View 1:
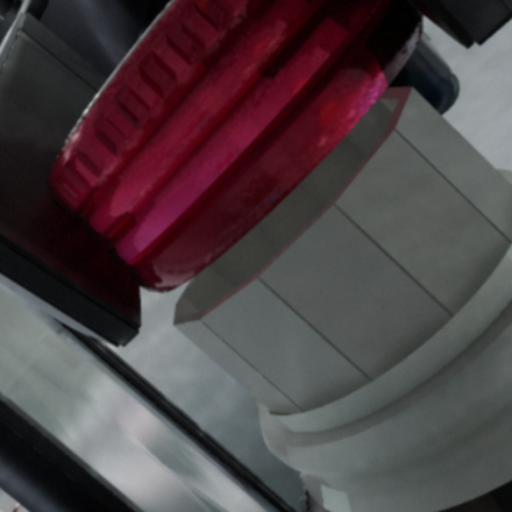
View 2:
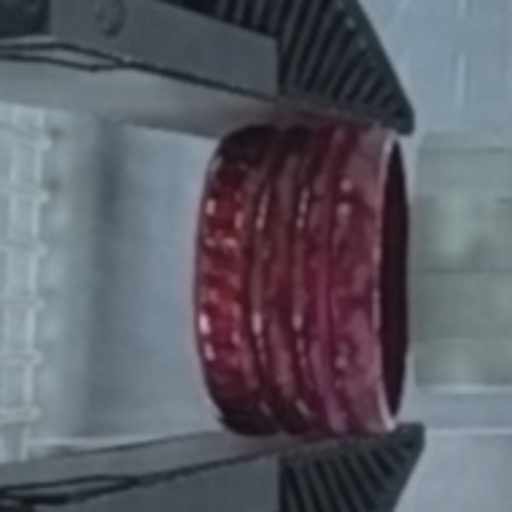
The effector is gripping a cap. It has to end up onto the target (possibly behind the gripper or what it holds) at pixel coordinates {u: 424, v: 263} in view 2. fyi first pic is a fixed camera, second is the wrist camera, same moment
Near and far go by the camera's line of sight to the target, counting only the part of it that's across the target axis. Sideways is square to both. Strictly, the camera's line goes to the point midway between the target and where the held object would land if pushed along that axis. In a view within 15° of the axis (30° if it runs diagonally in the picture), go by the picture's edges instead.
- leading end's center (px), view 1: (274, 173)
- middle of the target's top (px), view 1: (275, 211)
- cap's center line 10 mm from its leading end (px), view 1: (210, 111)
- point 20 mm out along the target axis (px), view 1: (141, 87)
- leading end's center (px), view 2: (398, 278)
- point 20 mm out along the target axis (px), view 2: (253, 262)
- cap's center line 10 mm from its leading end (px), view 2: (311, 279)
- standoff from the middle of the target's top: 2.6 mm
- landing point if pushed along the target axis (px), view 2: (420, 278)
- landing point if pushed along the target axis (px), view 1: (291, 189)
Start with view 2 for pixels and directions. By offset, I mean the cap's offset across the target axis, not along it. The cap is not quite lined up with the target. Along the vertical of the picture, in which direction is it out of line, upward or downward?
Downward
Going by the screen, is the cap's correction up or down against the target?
The correction is up on the screen.
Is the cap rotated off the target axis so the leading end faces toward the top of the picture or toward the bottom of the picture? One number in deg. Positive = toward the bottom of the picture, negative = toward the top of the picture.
-1
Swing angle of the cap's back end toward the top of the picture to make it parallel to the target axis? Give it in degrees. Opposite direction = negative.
+1
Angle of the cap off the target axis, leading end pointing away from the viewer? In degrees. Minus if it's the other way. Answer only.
+1
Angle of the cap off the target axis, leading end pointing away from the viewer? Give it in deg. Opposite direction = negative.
+1
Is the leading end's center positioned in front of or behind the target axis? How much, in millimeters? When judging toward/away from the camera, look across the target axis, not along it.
3.5 mm in front
